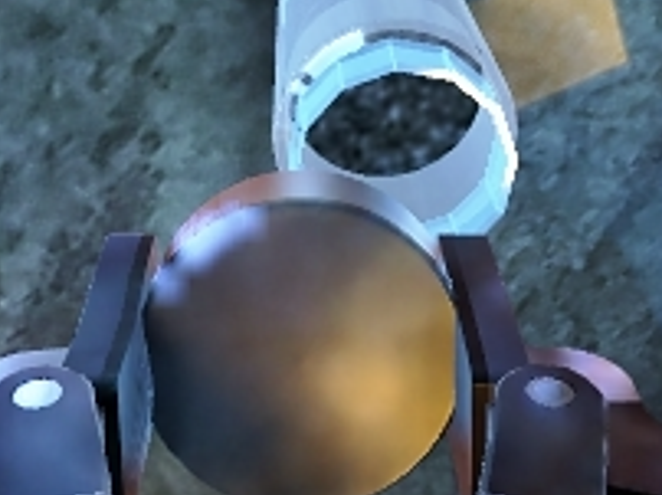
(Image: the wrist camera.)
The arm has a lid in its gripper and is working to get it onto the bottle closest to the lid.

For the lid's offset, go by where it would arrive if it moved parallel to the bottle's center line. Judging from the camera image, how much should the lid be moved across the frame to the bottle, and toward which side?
17.4 mm toward the right
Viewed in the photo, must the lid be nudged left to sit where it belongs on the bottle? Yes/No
No
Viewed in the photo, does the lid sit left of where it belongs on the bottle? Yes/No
Yes
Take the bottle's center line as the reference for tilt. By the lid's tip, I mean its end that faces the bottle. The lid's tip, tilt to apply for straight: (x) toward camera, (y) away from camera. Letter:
x
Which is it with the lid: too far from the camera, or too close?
Too far from the camera, 8.0 mm.
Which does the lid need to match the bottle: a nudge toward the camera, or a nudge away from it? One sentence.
It needs a nudge toward the camera.
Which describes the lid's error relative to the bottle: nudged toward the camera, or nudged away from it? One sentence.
It's nudged away from the camera.
